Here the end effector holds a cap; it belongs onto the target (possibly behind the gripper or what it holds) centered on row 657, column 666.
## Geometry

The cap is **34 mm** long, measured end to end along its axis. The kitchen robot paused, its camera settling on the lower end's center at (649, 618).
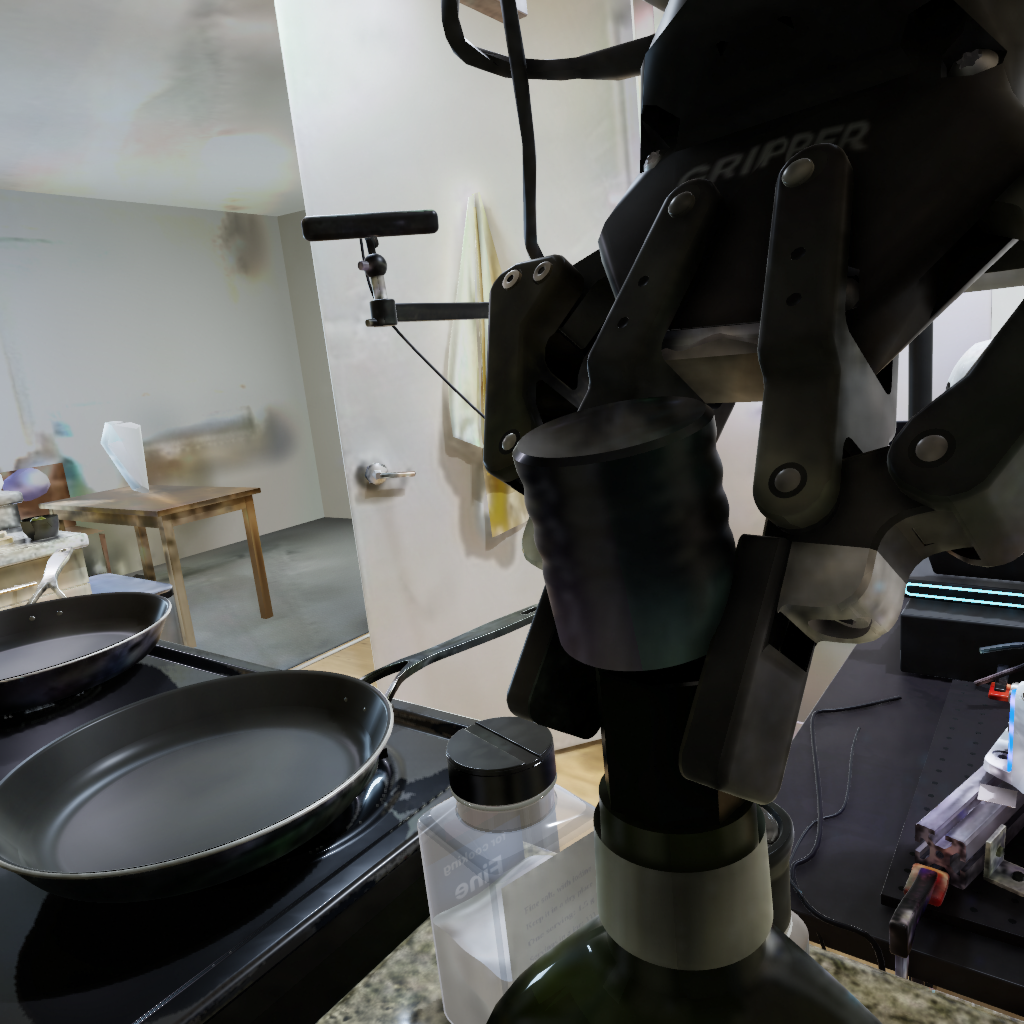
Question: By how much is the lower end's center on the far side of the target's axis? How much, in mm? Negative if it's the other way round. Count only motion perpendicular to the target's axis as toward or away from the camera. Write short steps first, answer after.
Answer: Lower end at (649, 618), target at (666, 657)
Gap along the axis ≈ 8.7 mm
Pushed straight on, it lands at (653, 667)
Its miss has a component of 9.4 px closer to the camera
Scale that way ≈ 2.34 px/mm
Offset = 9.4 / 2.34 = 4.0 mm
=> -4.0
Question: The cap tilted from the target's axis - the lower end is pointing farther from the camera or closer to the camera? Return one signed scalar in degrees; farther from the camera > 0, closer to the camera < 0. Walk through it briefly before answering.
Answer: If it were straight, the cap would be seen about 70° from end-on
It's seen about 61° from end-on
Its back end leans 70 - 61 = 9° closer to the camera, so its lower end points farther from the camera
=> 9
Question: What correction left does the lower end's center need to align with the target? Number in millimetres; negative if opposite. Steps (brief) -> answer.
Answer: Lower end at (649, 618), target at (666, 657)
Gap along the axis ≈ 8.7 mm
Pushed straight on, it lands at (653, 667)
Its miss has a component of 13.7 px left
Scale that way ≈ 5.93 px/mm
Offset = 13.7 / 5.93 = 2.3 mm
=> -2.3
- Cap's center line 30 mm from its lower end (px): (615, 449)
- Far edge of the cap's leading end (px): (645, 577)
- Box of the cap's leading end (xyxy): [559, 576, 745, 671]
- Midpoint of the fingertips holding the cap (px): (631, 754)
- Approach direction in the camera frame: [0.11, 0.98, 0.20]
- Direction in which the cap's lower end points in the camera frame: [0.24, 0.92, 0.32]
